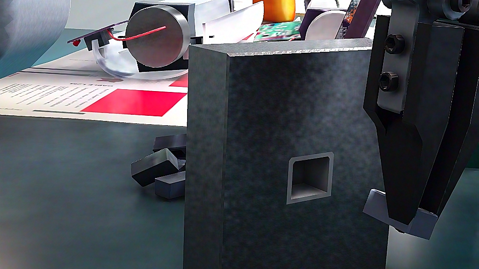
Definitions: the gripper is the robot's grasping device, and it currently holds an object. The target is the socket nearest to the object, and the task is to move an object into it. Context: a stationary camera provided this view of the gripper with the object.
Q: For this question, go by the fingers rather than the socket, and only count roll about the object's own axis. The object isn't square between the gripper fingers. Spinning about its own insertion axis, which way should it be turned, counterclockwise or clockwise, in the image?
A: counterclockwise

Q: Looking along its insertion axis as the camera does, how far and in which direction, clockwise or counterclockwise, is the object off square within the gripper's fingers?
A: It's 18° clockwise off square in the fingers.

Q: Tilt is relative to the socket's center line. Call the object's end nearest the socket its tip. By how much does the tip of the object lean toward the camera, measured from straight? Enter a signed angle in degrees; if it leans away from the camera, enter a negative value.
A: -2°

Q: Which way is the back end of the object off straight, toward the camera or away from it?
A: Toward the camera, by 2°.

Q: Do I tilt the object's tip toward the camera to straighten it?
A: Yes.

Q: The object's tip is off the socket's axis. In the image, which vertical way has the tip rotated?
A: Up

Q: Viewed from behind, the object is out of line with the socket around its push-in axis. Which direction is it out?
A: Clockwise

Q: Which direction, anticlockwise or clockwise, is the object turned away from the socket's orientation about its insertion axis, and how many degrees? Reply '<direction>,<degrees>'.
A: clockwise,21

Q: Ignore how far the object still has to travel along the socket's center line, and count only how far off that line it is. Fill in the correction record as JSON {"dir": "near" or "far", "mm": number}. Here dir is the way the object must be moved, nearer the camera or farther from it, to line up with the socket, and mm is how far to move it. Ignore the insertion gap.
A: {"dir": "near", "mm": 11.0}
